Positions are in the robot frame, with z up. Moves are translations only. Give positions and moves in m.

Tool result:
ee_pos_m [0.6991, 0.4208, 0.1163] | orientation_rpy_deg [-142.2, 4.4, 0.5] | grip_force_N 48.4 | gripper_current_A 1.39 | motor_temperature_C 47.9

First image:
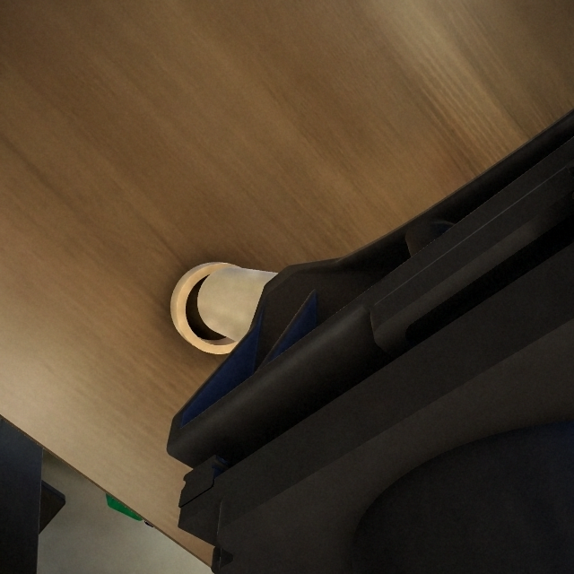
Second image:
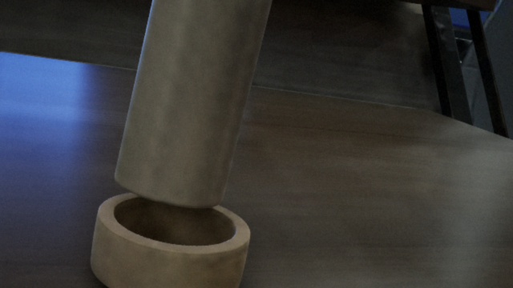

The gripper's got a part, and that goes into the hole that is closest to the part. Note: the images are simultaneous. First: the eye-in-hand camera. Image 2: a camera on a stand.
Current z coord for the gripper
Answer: 0.1163
